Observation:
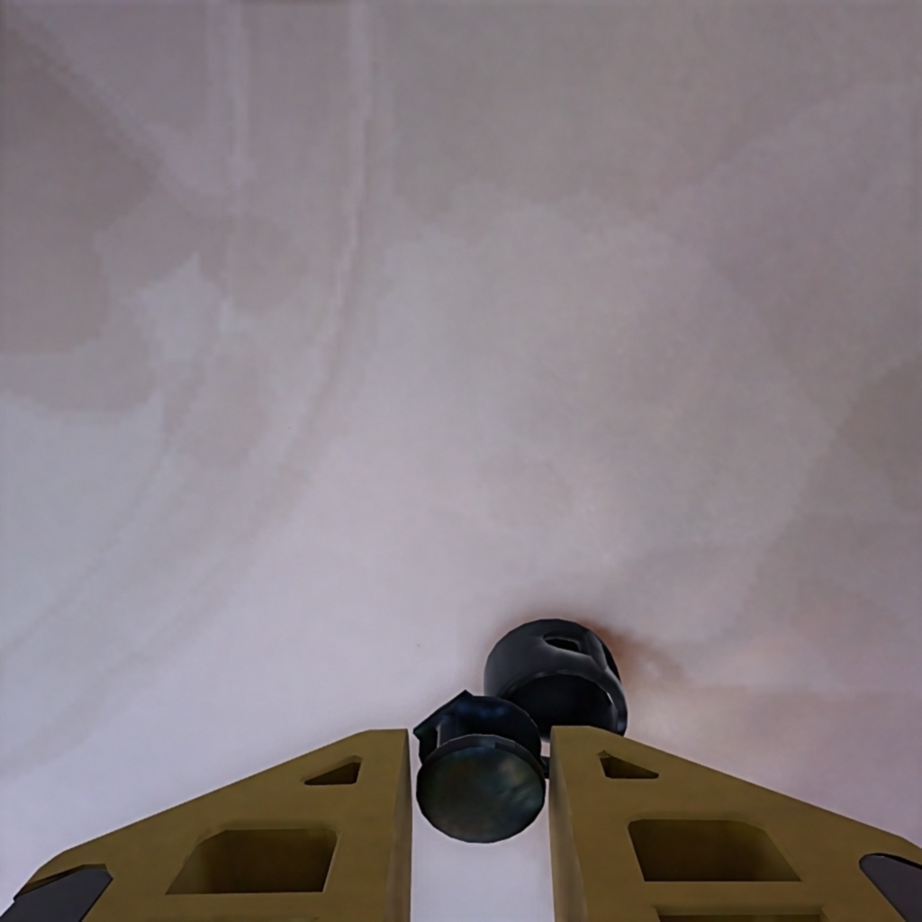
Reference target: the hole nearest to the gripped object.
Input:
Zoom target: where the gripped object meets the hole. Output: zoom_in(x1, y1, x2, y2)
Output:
zoom_in(280, 522, 680, 922)
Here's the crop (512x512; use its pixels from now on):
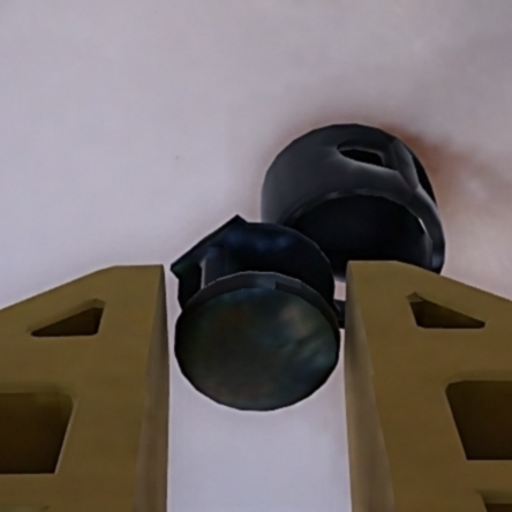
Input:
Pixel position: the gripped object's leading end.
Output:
[255, 284]
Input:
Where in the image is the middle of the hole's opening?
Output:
[356, 259]
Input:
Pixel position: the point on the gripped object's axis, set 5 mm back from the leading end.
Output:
[256, 327]
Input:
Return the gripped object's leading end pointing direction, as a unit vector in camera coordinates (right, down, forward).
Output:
[0.00, -0.38, 0.93]
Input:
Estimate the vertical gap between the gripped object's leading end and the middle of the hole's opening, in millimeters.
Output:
5.0 mm
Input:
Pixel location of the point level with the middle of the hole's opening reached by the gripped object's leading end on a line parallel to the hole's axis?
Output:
[253, 247]
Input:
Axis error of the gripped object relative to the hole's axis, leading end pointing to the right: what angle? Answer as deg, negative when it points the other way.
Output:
1
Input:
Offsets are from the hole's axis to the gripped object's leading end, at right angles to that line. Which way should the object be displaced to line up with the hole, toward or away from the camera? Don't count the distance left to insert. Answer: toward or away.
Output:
away
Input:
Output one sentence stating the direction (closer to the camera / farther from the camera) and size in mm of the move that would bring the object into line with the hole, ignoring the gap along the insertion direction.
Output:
Move it 2.5 mm farther from the camera.
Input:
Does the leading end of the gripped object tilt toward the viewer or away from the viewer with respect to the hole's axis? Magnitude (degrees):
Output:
toward, 1°
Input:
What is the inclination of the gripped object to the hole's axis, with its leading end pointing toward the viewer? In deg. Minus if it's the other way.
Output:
1
